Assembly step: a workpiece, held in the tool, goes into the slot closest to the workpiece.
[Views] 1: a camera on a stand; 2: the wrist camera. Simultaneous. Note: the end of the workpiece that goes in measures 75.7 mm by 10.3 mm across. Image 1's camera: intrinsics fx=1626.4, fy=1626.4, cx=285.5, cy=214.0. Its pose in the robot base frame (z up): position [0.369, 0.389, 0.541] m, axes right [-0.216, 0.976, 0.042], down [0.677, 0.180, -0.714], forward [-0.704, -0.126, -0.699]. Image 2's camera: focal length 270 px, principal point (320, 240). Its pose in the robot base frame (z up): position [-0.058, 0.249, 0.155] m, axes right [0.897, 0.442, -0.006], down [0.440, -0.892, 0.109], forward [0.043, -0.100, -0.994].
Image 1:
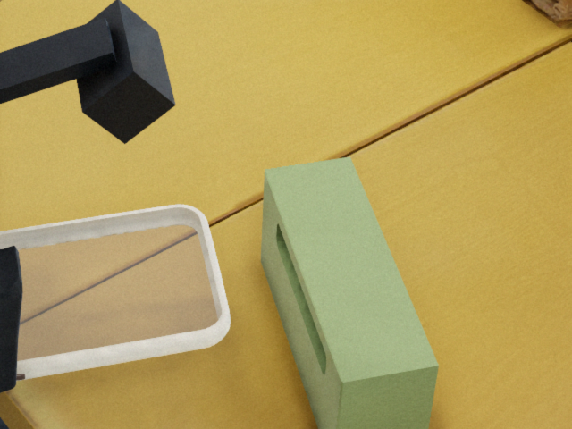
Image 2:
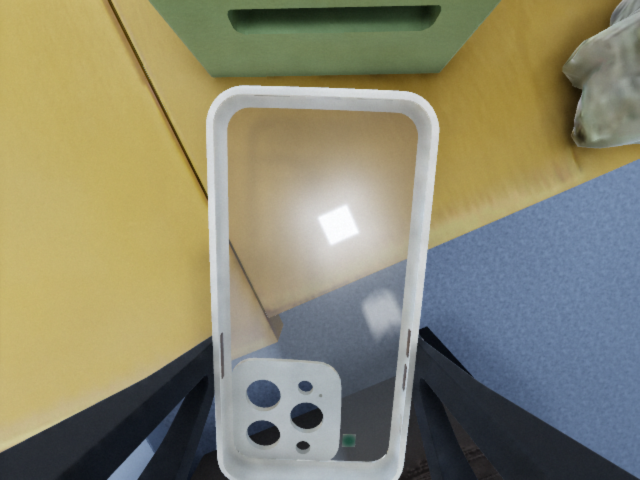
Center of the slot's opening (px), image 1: (300, 297)
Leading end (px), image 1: (219, 268)
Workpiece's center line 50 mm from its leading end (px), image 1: (96, 288)
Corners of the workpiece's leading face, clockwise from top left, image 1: (205, 209), (232, 316), (233, 331), (207, 224)
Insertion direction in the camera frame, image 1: [0.97, -0.15, 0.21]
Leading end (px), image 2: (323, 90)
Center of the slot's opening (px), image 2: (333, 20)
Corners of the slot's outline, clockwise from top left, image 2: (224, 9), (444, 4), (429, 30), (236, 34)
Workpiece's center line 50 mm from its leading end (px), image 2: (318, 242)
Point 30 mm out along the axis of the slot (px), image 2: (334, 102)
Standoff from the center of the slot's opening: 3.4 cm
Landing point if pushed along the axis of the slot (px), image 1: (299, 256)
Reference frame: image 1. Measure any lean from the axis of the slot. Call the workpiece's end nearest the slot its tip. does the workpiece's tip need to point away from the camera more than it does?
yes
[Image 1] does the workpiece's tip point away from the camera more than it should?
no
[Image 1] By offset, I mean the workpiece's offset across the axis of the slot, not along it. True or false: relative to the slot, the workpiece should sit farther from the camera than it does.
True
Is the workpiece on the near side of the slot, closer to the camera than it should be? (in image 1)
Yes
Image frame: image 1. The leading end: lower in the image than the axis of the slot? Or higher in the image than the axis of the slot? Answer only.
Higher
